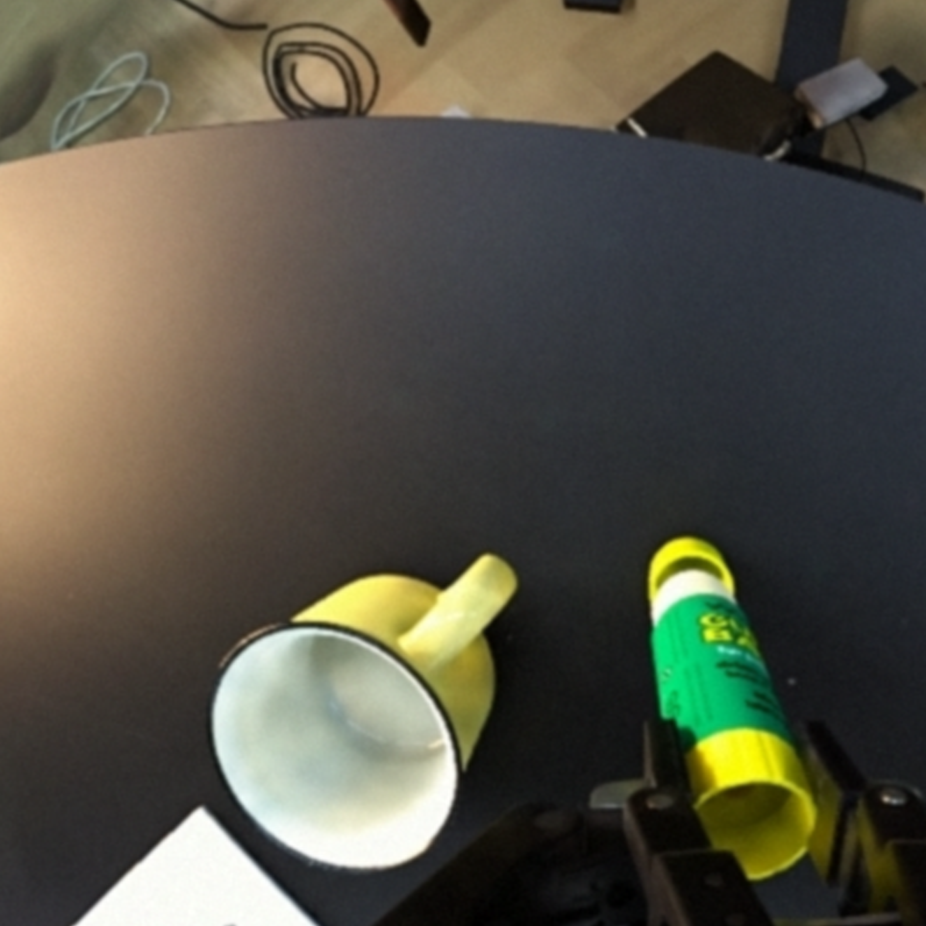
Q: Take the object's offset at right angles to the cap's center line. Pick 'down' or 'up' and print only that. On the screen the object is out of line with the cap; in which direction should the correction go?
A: down
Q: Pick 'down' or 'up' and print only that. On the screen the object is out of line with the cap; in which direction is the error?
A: up
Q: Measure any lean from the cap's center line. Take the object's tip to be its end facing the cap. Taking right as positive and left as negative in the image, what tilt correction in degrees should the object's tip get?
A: 4°
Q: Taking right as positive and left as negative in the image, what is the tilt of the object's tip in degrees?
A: -4°
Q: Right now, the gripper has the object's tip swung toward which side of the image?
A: Left
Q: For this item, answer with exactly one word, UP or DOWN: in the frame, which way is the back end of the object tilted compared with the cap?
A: DOWN
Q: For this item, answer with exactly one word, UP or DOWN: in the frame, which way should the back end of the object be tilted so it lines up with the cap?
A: UP
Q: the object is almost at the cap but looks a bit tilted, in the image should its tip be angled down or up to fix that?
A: its tip should be angled down.
